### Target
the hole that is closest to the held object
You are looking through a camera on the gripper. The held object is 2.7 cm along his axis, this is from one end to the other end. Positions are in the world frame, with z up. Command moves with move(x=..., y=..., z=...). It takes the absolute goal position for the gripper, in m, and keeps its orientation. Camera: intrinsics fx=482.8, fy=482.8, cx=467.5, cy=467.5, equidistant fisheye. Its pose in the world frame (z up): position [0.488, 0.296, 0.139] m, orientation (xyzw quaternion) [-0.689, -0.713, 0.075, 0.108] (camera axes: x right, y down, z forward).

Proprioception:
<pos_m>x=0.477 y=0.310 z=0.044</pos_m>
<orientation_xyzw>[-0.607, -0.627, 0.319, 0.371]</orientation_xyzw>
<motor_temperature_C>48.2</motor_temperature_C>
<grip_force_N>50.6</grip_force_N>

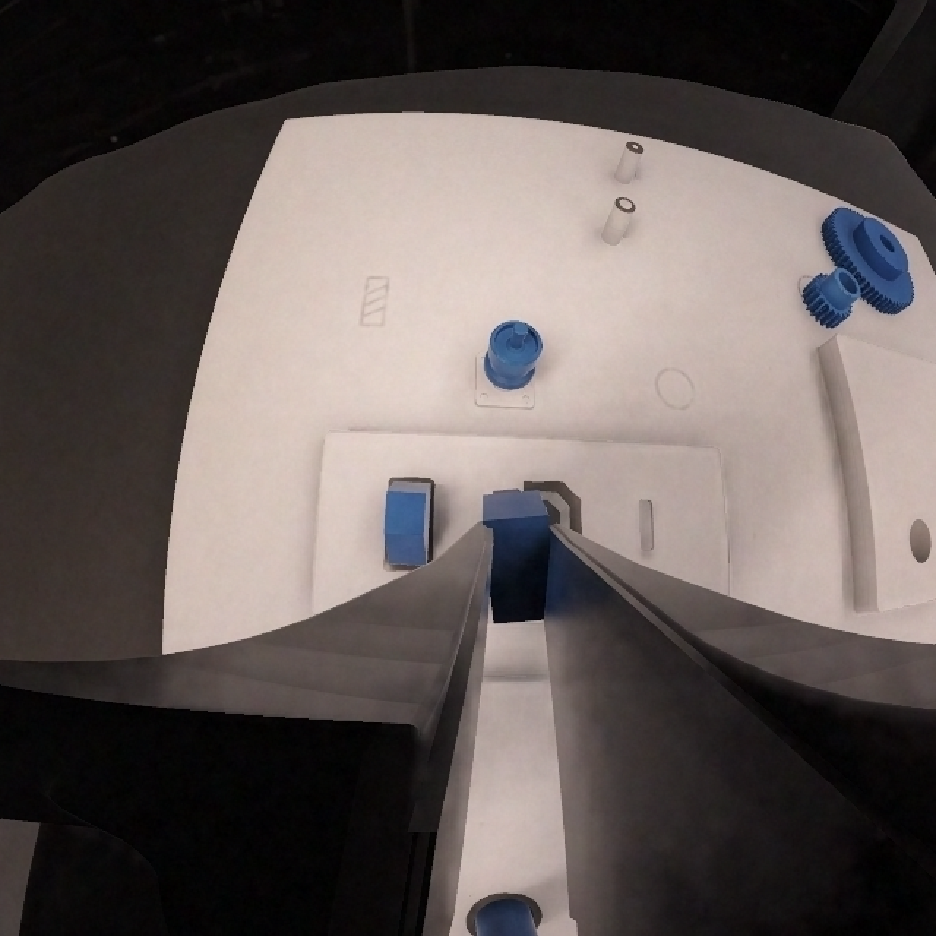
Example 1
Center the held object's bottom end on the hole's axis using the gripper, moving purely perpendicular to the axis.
move(x=0.475, y=0.322, z=0.044)
